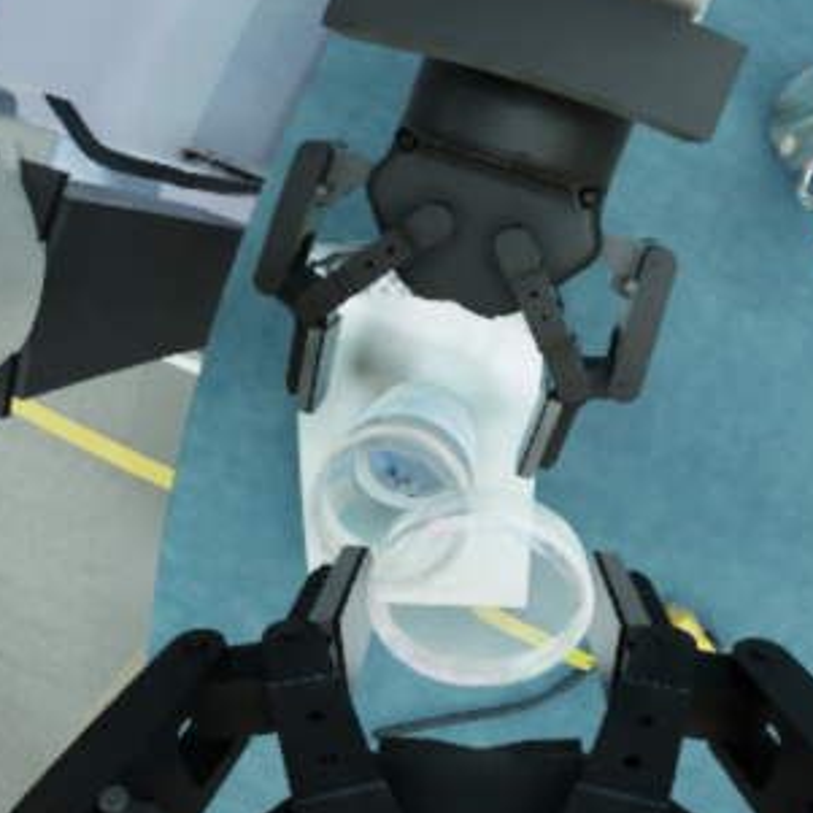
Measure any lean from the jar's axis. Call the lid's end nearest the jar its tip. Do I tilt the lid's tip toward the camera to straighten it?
No.
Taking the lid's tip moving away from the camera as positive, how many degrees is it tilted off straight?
-10°
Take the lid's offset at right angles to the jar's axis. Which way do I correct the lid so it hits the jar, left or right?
left
